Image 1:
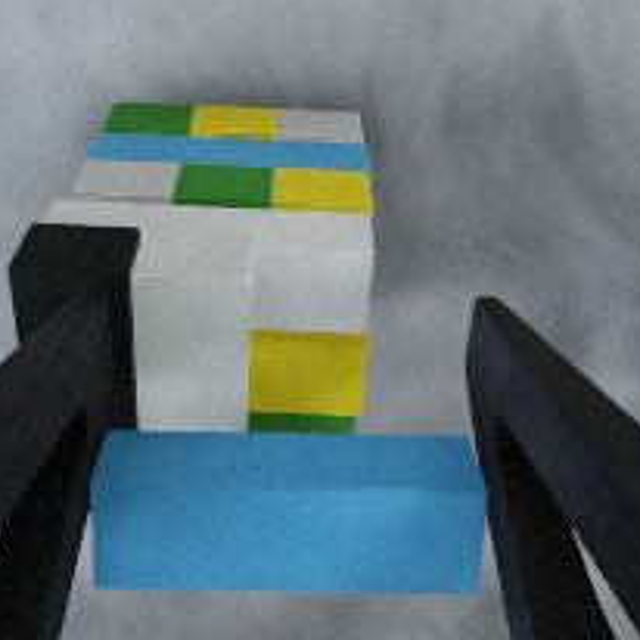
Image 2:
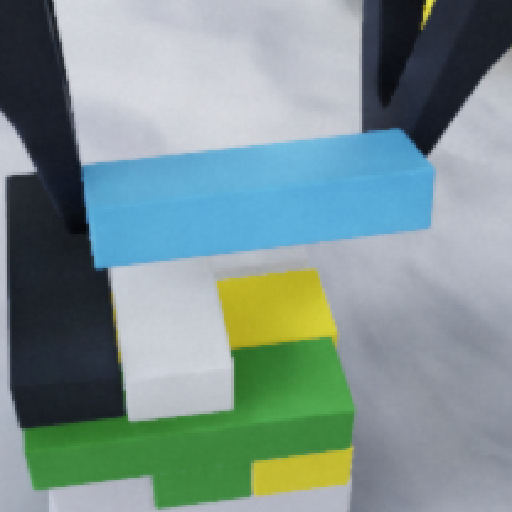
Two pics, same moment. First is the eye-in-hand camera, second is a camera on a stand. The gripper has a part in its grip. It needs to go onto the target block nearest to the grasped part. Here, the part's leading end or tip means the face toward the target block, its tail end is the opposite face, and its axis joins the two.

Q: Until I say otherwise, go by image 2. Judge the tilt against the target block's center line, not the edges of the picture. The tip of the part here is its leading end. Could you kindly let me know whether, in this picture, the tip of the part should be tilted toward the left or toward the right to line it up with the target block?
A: The tip should be tilted toward the left.
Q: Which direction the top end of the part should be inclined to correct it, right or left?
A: It should be inclined to the right.
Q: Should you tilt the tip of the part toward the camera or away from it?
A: away
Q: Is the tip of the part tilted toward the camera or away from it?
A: toward
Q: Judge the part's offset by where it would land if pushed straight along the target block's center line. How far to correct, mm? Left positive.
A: -2.8 mm
